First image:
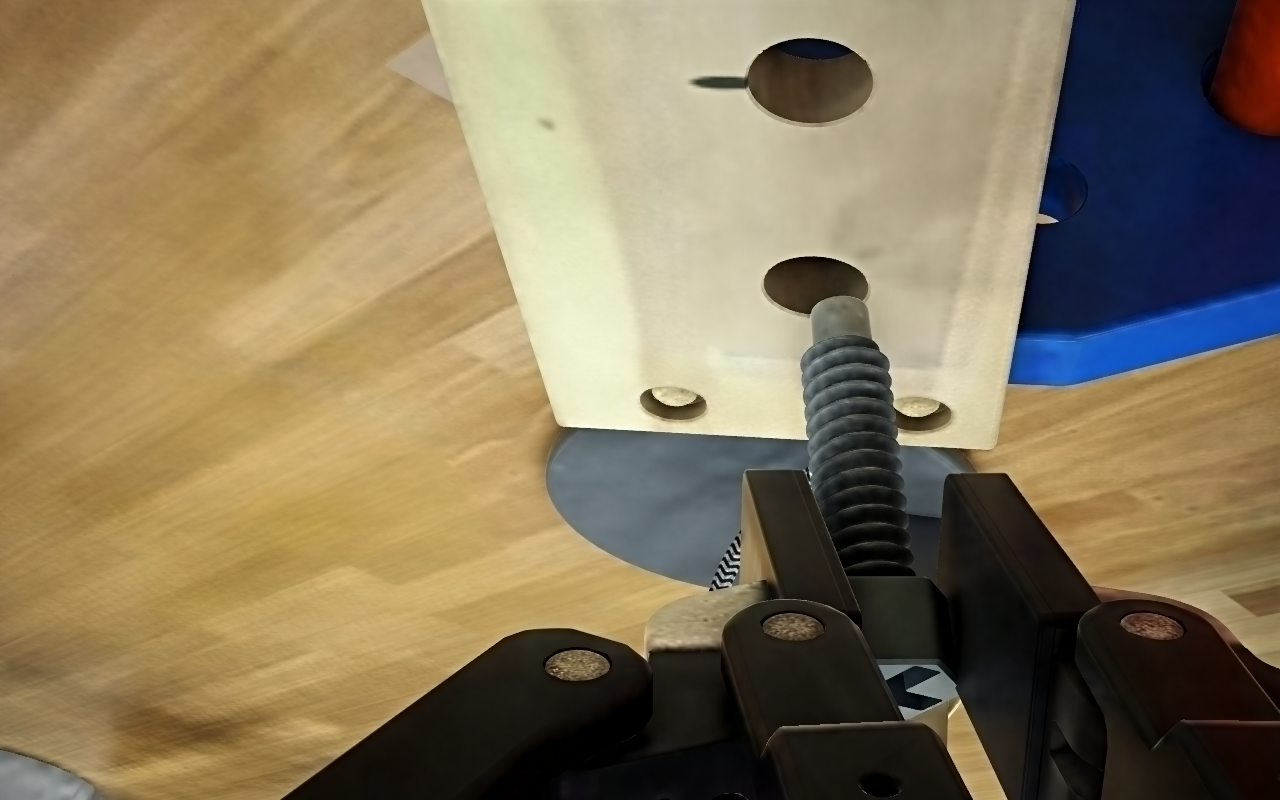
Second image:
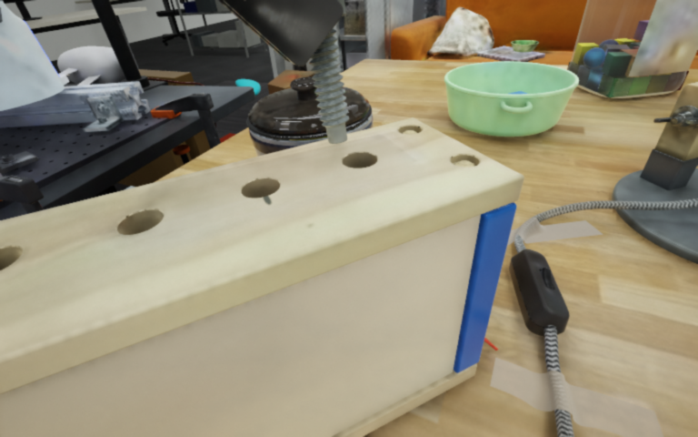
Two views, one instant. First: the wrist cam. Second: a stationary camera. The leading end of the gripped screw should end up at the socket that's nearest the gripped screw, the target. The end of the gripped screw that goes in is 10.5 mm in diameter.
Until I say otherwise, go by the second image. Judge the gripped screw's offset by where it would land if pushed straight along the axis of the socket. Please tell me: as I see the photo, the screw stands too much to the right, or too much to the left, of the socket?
Too much to the left
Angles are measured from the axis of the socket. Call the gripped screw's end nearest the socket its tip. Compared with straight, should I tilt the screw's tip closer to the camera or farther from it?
Farther from the camera.
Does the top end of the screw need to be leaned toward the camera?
Yes
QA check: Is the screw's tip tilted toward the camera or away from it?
The tip is tilted 7.2° toward the camera.
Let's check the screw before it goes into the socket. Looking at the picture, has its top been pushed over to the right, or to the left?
Left
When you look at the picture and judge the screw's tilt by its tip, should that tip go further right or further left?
The tip should go further left.
